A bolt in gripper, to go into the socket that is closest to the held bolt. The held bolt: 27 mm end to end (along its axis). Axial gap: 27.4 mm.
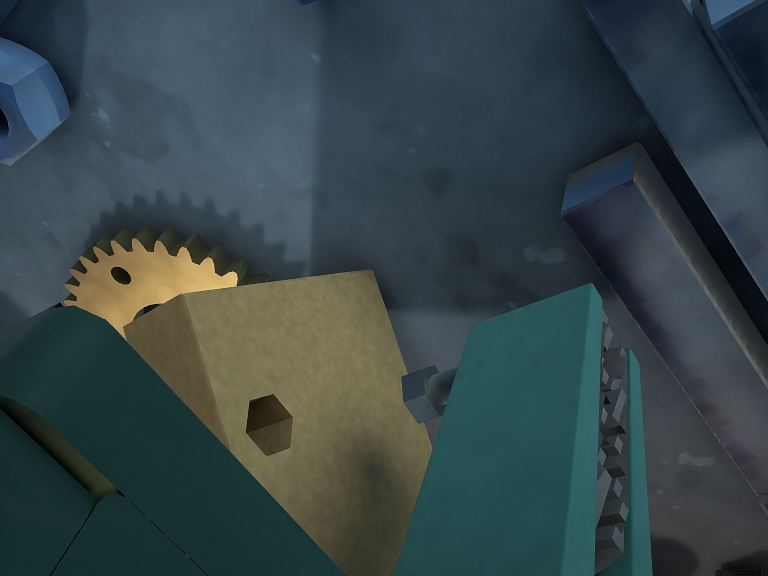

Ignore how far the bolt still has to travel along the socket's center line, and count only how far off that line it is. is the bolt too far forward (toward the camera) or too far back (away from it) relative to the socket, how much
too far back, 14.2 mm
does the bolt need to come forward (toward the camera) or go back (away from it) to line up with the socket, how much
forward, 14.2 mm
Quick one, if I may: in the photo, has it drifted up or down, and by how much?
Down, 4.2 mm
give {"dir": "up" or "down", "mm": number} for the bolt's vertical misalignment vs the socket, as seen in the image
{"dir": "down", "mm": 4.2}
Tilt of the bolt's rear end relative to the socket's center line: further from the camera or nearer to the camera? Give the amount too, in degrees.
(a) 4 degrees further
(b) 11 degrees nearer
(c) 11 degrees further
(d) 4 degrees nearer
c
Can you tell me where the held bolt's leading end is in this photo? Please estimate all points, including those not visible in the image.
[415, 398]
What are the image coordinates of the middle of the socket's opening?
[270, 424]
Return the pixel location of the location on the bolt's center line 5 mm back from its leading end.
[437, 390]
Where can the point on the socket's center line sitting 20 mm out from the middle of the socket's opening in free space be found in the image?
[336, 401]
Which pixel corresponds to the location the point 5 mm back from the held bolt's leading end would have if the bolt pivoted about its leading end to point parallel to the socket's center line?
[435, 391]
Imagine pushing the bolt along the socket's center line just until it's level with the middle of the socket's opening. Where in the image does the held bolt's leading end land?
[323, 427]
